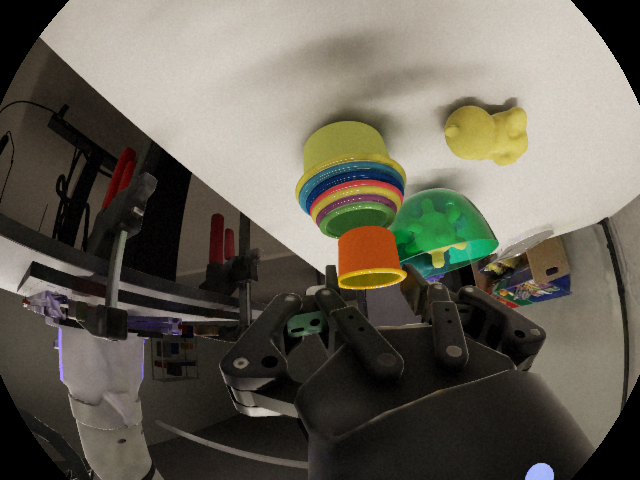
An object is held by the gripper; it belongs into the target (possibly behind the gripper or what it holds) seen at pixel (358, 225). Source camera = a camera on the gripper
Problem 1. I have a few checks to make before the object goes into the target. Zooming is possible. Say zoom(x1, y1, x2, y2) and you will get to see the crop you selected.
zoom(300, 180, 430, 310)
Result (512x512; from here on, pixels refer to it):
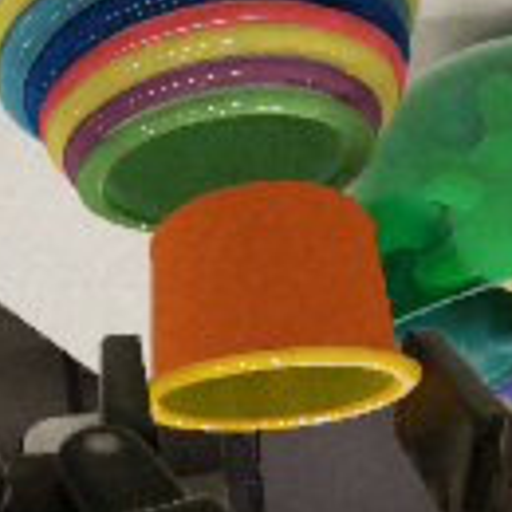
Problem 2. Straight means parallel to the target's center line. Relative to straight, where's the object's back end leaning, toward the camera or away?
It's leaning toward the camera.
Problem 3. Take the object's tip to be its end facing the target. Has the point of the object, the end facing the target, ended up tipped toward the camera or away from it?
Away from it
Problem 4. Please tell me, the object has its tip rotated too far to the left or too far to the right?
Too far to the right.
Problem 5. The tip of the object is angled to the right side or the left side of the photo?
It is angled to the right side.
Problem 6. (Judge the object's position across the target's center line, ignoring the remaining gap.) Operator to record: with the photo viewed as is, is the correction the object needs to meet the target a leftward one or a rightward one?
Leftward
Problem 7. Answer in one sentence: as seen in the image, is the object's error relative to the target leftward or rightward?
Its error is rightward.
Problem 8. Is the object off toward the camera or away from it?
away
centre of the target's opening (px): (228, 178)
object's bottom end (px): (259, 224)
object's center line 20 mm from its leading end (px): (270, 325)
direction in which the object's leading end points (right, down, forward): [-0.02, -0.91, 0.40]
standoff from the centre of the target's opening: 0.006 m
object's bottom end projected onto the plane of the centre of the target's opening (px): (254, 196)
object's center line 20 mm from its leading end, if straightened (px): (277, 326)
